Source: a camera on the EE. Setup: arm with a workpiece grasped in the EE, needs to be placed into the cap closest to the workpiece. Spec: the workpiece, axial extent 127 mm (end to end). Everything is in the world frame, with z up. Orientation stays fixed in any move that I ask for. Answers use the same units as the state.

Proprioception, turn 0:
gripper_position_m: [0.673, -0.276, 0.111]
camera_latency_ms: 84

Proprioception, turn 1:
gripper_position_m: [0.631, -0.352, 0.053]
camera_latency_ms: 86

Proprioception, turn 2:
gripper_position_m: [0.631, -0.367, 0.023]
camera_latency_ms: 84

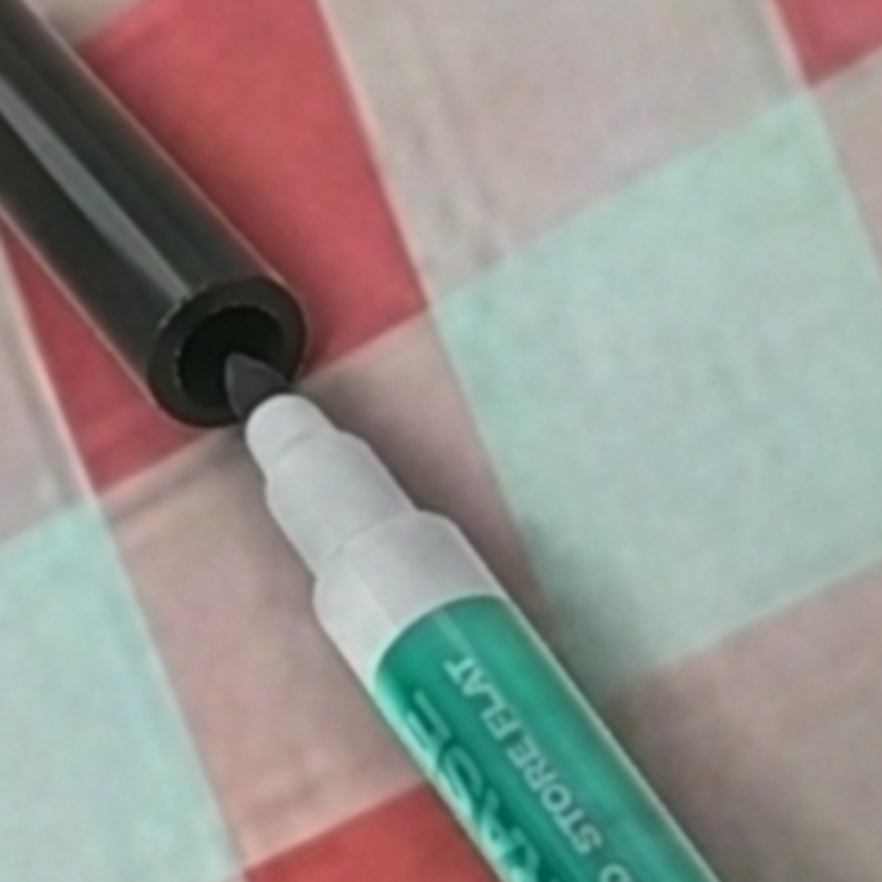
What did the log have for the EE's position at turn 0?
[0.673, -0.276, 0.111]
